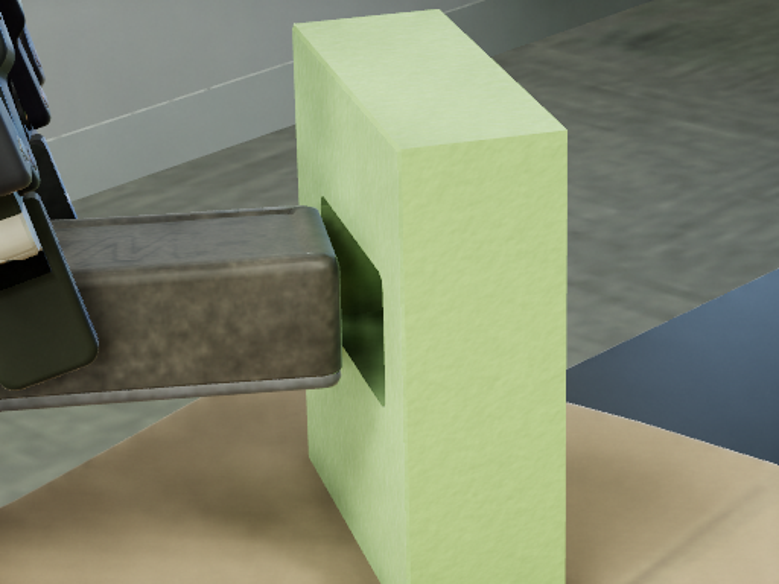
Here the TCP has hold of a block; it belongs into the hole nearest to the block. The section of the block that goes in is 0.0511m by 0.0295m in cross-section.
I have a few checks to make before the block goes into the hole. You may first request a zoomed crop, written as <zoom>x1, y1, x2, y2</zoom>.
<zoom>0, 80, 450, 530</zoom>
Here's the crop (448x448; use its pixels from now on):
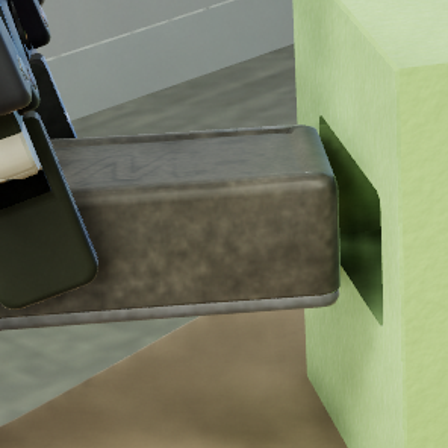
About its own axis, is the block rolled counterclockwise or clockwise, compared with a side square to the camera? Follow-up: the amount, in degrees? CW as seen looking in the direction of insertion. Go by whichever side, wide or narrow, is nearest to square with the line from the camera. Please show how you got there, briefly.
Across its leading end, its midline runs from (328,149) to (333,272)
Square to the camera, that would run from (327,147) to (335,275)
So it's rolled about 16° clockwise
Final answer: clockwise, 16 degrees
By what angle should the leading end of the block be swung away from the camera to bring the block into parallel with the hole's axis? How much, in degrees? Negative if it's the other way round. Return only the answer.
8
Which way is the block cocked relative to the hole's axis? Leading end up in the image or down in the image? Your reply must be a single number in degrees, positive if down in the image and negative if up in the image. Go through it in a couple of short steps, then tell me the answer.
Leading end at (331,211)
50 mm back along its center line: (105,226)
If it were straight, that would be at (108,240)
The difference has a component of 14.5 px up in the image
At about 4.59 px/mm, that's 14.5 / 4.59 = 3.2 mm
Its tail end leans asin(3.2 / 50) = 4° that way, so its leading end points down in the image
Final answer: 4
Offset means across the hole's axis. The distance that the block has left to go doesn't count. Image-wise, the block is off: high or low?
High
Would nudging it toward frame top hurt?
Yes
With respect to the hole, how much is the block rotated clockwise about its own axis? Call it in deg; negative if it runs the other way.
-7
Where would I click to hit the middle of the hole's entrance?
(350,217)
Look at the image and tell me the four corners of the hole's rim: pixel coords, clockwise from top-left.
(318,111), (380,195), (383,331), (322,237)
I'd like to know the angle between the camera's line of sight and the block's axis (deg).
86 degrees
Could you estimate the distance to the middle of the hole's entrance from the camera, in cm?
56.7 cm
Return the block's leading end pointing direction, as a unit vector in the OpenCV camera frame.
[0.99, -0.06, 0.10]
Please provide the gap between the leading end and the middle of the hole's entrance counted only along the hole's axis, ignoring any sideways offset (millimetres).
4.1 mm
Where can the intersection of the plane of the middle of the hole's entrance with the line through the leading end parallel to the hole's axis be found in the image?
(349,209)
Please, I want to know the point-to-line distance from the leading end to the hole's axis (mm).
1.9 mm
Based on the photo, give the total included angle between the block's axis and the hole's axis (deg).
9 degrees
